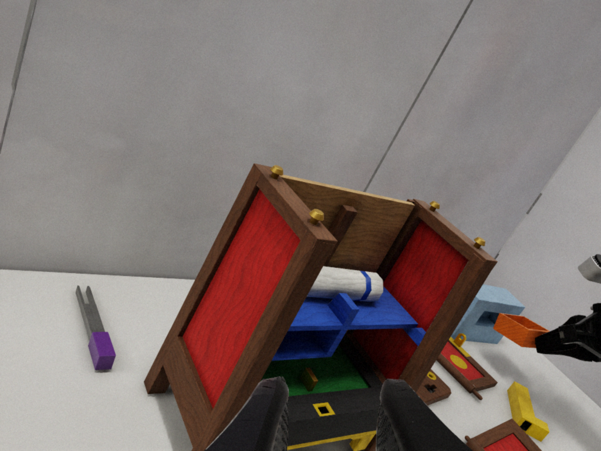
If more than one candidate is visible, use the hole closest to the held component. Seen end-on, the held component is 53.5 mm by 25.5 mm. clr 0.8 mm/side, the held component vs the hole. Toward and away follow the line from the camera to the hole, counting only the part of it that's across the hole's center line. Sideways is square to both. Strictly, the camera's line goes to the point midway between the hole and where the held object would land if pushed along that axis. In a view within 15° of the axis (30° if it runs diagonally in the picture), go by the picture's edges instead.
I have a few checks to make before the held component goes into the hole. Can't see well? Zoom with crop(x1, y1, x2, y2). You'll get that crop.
crop(450, 280, 550, 380)
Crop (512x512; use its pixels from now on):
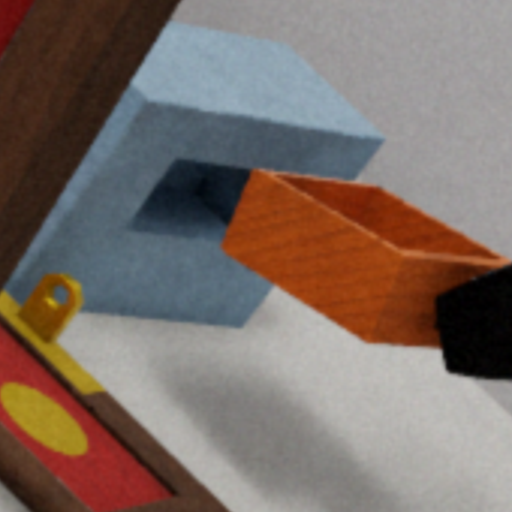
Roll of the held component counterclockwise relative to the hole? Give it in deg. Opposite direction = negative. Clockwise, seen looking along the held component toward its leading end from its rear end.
1
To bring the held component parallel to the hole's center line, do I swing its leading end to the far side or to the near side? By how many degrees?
Near side, 6°
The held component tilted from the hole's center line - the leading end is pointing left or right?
Left
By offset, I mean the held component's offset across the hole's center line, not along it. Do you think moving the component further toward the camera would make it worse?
Yes
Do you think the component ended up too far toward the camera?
Yes
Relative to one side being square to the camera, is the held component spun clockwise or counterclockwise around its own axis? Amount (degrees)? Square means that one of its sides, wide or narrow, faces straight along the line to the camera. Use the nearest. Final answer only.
Counterclockwise, 15°
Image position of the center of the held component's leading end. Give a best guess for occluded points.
(295, 214)
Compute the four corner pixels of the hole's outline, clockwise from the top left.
(175, 158), (297, 176), (245, 245), (123, 229)
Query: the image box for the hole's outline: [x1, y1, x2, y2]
[123, 158, 297, 245]
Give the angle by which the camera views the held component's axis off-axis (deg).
57°
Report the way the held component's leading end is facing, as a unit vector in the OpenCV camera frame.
[-0.45, -0.31, 0.84]
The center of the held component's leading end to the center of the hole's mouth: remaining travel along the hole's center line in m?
0.025 m
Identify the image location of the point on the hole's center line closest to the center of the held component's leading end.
(267, 261)
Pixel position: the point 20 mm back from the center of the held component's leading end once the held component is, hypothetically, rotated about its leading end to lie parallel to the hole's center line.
(343, 263)
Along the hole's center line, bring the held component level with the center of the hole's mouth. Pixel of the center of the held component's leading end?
(238, 156)
